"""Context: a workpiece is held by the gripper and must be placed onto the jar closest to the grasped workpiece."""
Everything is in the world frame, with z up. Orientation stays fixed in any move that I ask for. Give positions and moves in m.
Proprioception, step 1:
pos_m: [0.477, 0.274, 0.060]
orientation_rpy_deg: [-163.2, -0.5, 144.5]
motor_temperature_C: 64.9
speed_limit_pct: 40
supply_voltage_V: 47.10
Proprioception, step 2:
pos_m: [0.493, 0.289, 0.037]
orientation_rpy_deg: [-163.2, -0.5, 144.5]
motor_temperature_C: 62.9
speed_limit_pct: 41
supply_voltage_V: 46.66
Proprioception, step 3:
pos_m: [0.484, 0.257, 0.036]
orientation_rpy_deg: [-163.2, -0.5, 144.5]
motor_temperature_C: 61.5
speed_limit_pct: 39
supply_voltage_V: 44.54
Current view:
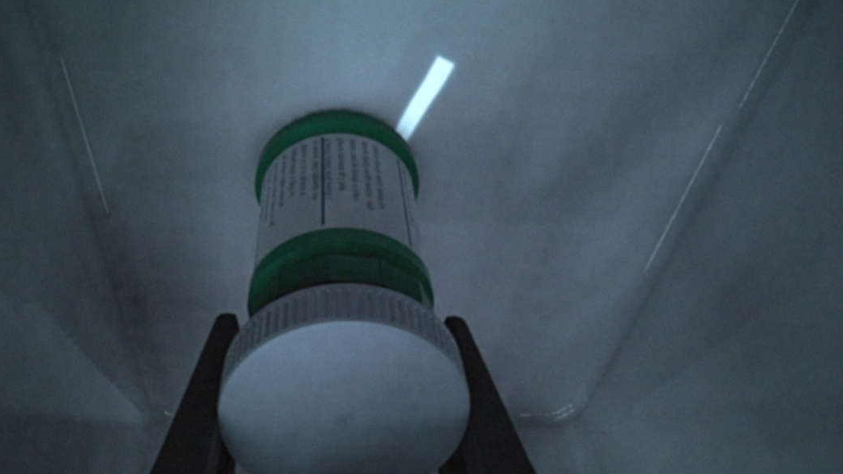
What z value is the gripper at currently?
0.036 m

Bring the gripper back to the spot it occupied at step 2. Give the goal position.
[0.493, 0.289, 0.037]

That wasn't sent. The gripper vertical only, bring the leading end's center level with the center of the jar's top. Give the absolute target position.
[0.484, 0.257, 0.027]

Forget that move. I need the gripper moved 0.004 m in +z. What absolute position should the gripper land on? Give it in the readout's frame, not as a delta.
[0.484, 0.257, 0.040]
